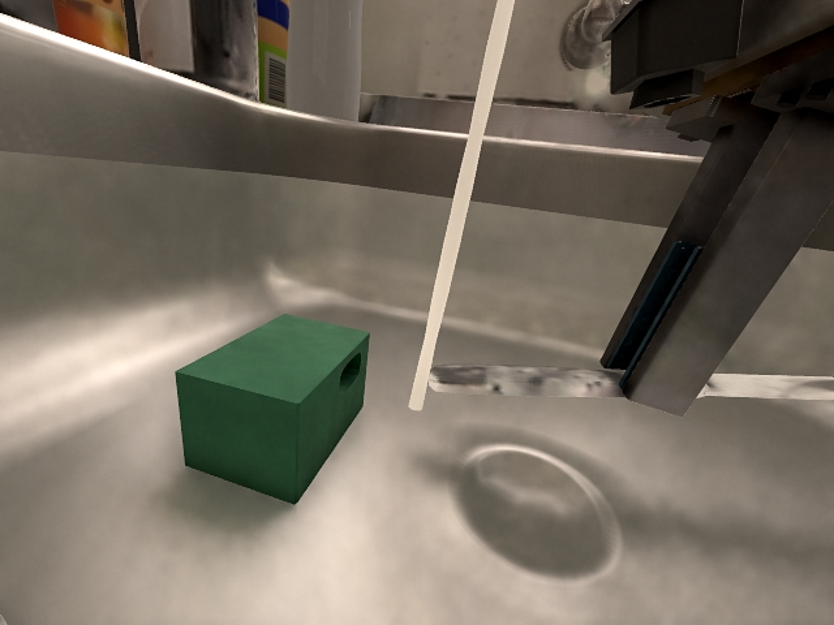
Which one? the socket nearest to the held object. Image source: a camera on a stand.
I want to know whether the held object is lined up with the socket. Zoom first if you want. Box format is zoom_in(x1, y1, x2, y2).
zoom_in(280, 220, 630, 570)
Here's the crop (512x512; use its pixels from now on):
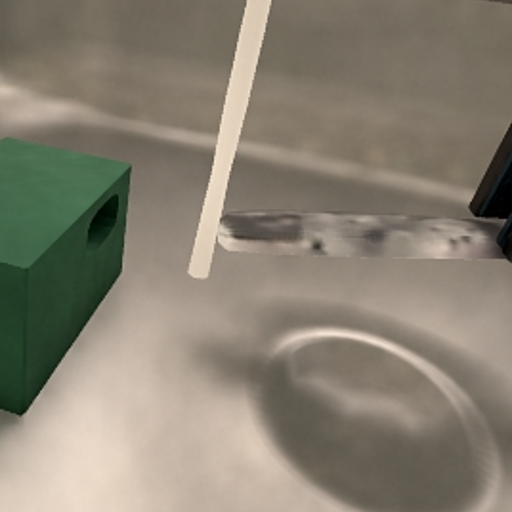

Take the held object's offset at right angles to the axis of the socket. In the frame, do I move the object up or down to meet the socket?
down

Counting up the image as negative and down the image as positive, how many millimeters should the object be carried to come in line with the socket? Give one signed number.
+6 mm

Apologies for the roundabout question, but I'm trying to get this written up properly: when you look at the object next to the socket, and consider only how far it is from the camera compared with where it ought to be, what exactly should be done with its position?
Move it closer to the camera

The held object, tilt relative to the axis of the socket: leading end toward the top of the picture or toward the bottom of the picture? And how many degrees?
10.9° down

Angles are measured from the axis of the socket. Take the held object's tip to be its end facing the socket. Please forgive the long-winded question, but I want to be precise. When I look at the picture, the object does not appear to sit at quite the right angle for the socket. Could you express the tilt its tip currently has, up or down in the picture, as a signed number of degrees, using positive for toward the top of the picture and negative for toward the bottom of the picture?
-10.9°
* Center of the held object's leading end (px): x=219, y=229
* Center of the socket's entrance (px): x=103, y=223
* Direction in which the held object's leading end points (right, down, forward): [-0.99, -0.01, 0.14]
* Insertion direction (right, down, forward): [-0.97, -0.19, 0.18]
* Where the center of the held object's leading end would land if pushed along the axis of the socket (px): x=119, y=206
